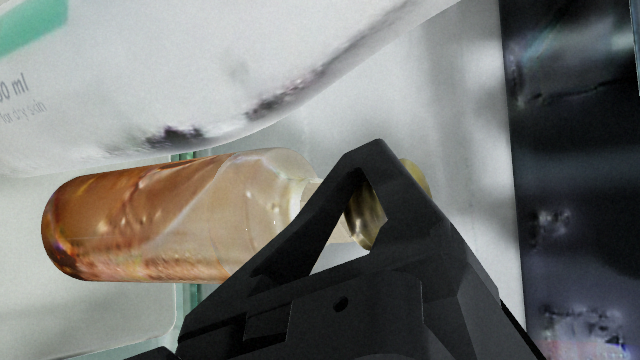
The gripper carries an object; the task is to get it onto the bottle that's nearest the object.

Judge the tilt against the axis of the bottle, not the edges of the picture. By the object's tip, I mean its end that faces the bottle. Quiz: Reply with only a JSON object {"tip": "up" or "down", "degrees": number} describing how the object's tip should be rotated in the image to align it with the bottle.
{"tip": "up", "degrees": 7}
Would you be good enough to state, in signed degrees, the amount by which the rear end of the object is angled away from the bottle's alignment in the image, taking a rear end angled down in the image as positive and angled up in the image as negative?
-7°
